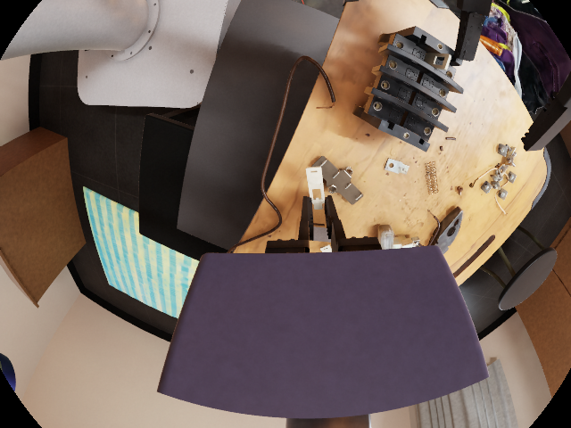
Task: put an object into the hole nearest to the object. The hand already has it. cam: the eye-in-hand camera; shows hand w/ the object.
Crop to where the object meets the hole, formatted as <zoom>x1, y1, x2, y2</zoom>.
<zoom>270, 160, 370, 260</zoom>
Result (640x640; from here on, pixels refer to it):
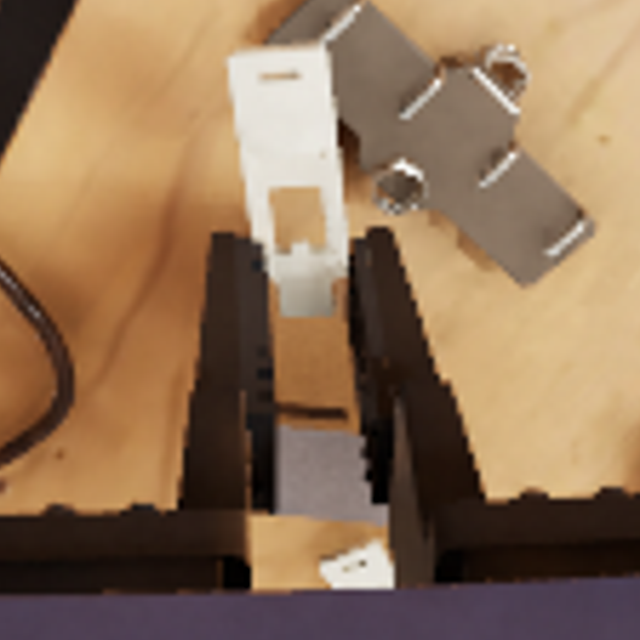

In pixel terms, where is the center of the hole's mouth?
(301, 411)

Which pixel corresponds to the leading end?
(308, 312)

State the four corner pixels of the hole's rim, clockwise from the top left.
(254, 400), (346, 408), (348, 422), (254, 413)

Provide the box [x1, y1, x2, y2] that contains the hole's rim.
[254, 400, 348, 422]

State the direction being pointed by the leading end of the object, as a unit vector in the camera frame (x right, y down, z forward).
[0.18, 0.82, 0.54]

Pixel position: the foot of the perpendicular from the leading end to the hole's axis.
(314, 334)

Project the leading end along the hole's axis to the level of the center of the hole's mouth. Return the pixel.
(296, 388)

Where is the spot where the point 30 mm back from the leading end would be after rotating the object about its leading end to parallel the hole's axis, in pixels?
(340, 112)

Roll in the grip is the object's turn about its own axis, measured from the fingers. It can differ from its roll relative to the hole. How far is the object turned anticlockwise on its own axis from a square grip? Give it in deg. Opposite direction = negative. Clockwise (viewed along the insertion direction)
-8.4

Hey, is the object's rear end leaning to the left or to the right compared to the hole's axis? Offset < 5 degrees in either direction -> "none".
Left

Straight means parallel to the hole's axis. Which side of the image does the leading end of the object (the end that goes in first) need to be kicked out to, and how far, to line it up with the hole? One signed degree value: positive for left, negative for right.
13.2°

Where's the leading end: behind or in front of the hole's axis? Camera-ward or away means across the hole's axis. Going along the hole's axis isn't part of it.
Behind

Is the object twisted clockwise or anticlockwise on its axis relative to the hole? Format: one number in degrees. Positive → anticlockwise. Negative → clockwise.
-7.0

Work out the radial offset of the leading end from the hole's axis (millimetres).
5.5 mm
